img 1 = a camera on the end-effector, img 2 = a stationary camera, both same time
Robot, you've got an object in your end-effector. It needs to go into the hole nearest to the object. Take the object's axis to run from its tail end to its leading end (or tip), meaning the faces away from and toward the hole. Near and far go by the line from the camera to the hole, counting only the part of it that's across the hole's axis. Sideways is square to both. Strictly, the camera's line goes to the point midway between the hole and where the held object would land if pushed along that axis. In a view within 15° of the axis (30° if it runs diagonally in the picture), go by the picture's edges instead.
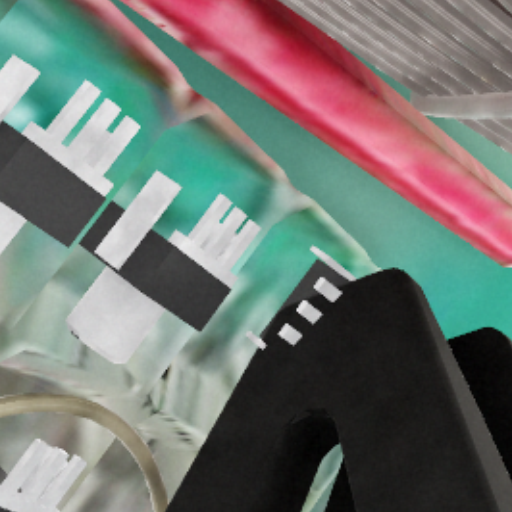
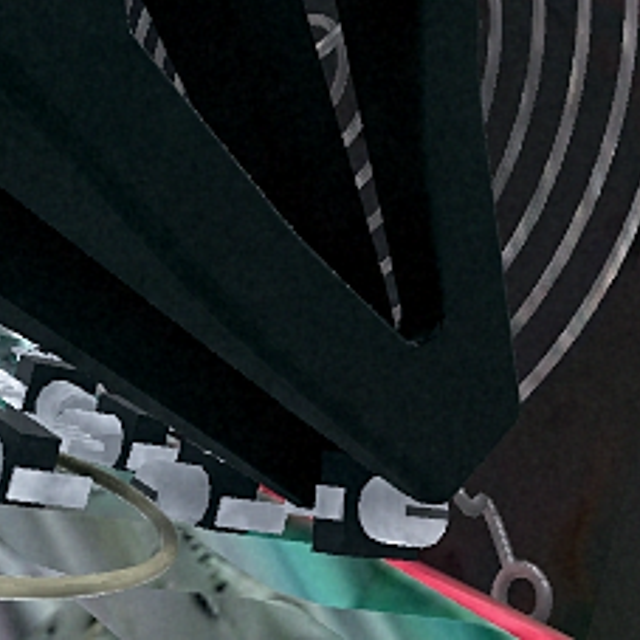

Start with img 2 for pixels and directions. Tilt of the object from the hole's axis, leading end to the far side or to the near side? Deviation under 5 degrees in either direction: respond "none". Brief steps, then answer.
If it were straight, the object would be seen about 78° from end-on
It's seen about 88° from end-on
Its tail end leans 88 - 78 = 10° to the far side, so its leading end points to the near side
So: near side
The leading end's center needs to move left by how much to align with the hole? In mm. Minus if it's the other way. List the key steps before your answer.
Leading end at (364, 556), hole at (333, 576)
Gap along the axis ≈ 2.2 mm
Pushed straight in, it lands at (358, 578)
Its miss has a component of 25.0 px right
Scale that way ≈ 10.51 px/mm
Offset = 25.0 / 10.51 = 2.4 mm
So: +2.4
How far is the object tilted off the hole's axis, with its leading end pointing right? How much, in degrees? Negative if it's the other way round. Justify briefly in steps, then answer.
Leading end at (364, 556)
10 mm back along its center line: (371, 452)
If it were straight, that would be at (391, 457)
The difference has a component of 19.9 px left
At about 10.35 px/mm, that's 19.9 / 10.35 = 1.9 mm
Its tail end leans asin(1.9 / 10) = 11° that way, so its leading end points right
So: +11
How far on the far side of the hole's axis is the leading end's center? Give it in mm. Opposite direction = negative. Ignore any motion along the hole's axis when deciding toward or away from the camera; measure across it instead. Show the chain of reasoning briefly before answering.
Img 2: leading end at (364, 556), hole at (333, 576)
Img 1: leading end at (302, 307), hole at (268, 326)
Let g be the gap along the axis, d the offset away from img 2's camera, and s the offset to the right in img 2
s ≈ 2.4 mm
In img 2 it looks 2.7 mm out along the axis: 0.97 g + 0.22 d = 2.7
In img 1 it looks -3.4 mm across the axis (down is positive): -0.66 d - 0.75 s = -3.4
Solving: g = 2.2 mm, d = 2.4 mm
So: +2.4
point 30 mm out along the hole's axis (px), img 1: (501, 496)
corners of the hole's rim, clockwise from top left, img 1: (298, 194), (371, 268), (240, 448), (149, 394)
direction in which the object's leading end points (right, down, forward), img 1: [-0.56, -0.29, 0.78]
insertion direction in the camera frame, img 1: [-0.70, -0.39, 0.60]
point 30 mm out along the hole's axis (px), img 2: (414, 274)
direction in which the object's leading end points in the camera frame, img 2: [-0.10, 0.97, -0.22]
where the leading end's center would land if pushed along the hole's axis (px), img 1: (287, 297)
